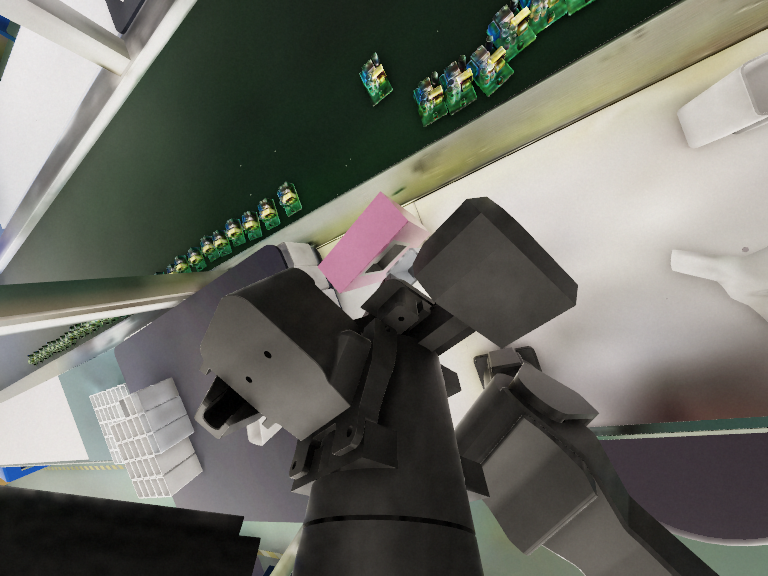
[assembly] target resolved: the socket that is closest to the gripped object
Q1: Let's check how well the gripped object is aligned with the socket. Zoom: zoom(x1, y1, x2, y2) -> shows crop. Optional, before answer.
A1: zoom(340, 180, 460, 300)
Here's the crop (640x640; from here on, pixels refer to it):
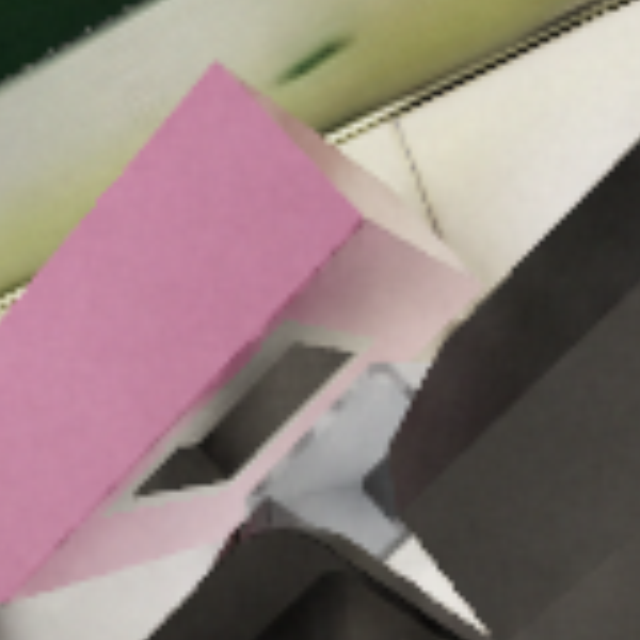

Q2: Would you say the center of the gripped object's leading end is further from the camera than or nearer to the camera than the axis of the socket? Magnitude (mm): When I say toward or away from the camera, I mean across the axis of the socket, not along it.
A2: Hard to tell from this view: probably between 11.0 mm nearer and 7.0 mm further. A closer look or another angle would help.

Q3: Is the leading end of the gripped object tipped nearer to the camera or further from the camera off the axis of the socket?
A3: further

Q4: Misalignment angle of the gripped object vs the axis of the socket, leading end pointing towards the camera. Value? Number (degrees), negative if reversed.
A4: -5

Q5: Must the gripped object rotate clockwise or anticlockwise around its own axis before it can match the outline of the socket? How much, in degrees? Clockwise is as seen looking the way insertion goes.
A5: clockwise, 7°
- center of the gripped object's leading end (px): [363, 425]
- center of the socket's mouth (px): [251, 420]
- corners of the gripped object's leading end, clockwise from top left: [377, 356], [474, 356], [352, 479], [238, 503]
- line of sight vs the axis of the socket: 77°
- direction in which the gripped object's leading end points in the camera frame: [-0.61, -0.76, 0.21]
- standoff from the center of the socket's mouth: 14.8 mm
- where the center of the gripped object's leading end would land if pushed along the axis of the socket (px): [308, 365]
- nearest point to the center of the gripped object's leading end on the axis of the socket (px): [304, 479]
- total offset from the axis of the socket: 14.1 mm
